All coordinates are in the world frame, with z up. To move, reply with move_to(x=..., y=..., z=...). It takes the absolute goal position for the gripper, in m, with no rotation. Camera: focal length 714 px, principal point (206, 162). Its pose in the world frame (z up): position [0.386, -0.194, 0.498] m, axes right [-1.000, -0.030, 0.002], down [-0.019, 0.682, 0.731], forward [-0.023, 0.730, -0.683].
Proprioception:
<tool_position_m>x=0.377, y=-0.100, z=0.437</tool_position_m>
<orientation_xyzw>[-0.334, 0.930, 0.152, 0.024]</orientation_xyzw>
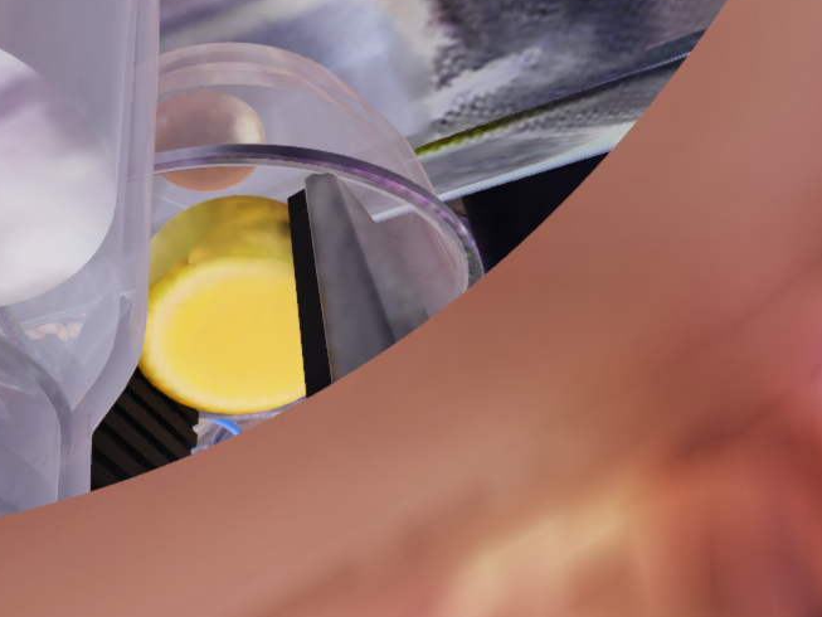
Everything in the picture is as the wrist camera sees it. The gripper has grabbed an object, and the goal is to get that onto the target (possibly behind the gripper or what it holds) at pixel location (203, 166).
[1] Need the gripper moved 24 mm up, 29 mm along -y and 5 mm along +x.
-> move_to(x=0.382, y=-0.129, z=0.461)

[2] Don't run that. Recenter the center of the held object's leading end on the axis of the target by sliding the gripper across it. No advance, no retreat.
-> move_to(x=0.382, y=-0.091, z=0.437)
